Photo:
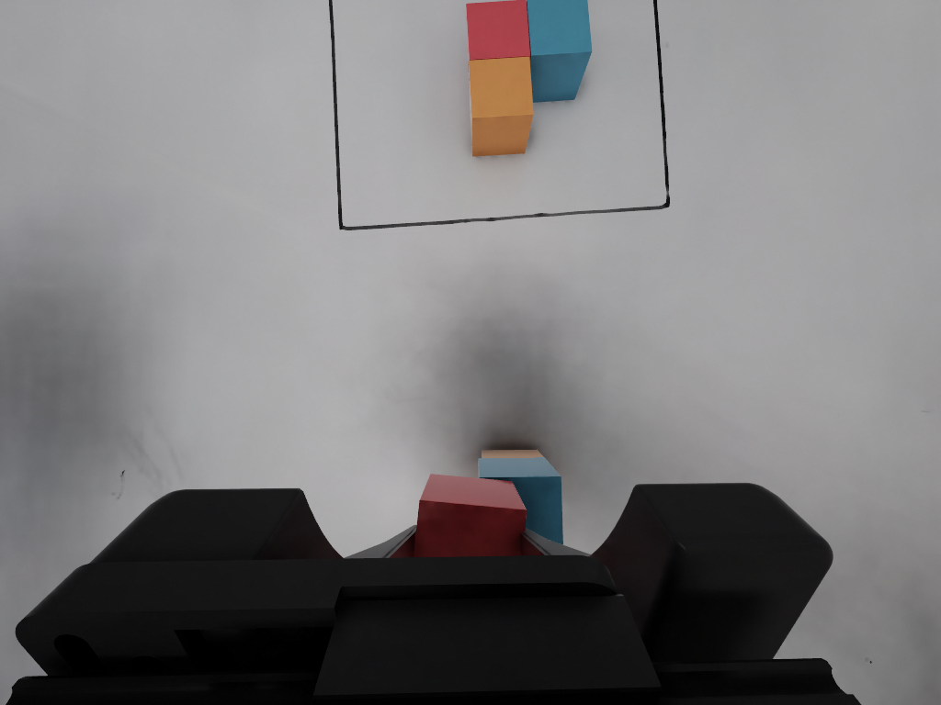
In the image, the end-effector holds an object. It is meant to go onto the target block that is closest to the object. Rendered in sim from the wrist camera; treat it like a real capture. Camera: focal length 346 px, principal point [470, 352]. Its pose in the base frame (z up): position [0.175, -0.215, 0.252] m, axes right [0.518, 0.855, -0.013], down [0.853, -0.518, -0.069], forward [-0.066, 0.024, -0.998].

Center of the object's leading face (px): [467, 520]

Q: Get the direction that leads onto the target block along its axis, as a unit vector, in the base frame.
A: [0.00, 0.00, -1.00]
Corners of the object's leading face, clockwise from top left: [430, 473], [512, 481], [505, 568], [421, 560]

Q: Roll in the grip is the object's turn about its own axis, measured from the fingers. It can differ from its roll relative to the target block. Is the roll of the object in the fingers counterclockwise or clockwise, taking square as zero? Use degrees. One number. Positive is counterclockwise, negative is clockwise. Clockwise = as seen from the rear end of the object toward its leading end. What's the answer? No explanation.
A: -6
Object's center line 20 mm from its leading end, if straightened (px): [466, 540]

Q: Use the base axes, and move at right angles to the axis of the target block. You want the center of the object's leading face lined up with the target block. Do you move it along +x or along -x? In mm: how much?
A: 13.5 mm +x
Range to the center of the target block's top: 18.6 cm

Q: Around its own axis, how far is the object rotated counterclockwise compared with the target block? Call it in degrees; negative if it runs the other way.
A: -6

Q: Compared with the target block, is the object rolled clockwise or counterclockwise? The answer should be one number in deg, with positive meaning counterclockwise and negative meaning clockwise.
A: -6

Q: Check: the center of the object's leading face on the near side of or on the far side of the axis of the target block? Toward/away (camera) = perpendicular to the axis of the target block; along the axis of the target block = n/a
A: Near side

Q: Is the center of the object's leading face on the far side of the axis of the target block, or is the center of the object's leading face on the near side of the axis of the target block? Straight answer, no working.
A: Near side
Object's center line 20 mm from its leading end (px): [467, 538]

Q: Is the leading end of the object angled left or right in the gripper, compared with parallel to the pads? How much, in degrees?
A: 0°

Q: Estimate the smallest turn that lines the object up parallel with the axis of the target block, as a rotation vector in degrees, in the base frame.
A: [2, 1, 0]
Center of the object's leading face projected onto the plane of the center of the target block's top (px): [467, 518]
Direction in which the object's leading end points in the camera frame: [-0.02, 0.10, 0.99]
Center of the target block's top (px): [521, 519]
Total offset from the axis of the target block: 25.8 mm
